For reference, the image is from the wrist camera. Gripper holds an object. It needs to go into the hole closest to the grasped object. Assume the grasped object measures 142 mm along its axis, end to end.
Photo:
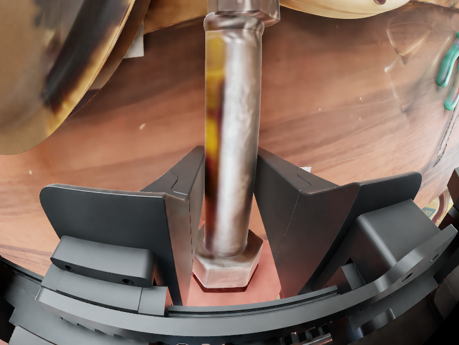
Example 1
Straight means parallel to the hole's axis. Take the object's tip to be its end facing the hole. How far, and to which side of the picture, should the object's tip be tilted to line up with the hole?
5° to the left

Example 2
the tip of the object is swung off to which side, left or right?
right

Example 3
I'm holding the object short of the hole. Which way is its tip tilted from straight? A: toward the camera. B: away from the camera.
A

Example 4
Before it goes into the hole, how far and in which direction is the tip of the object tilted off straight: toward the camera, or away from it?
4° toward the camera
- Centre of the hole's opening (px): (222, 265)
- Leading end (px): (223, 264)
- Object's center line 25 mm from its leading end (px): (225, 234)
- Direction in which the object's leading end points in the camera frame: [0.00, 0.97, 0.23]
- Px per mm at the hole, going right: 1.7
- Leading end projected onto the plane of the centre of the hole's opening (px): (222, 266)
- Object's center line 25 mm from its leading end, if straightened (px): (229, 237)
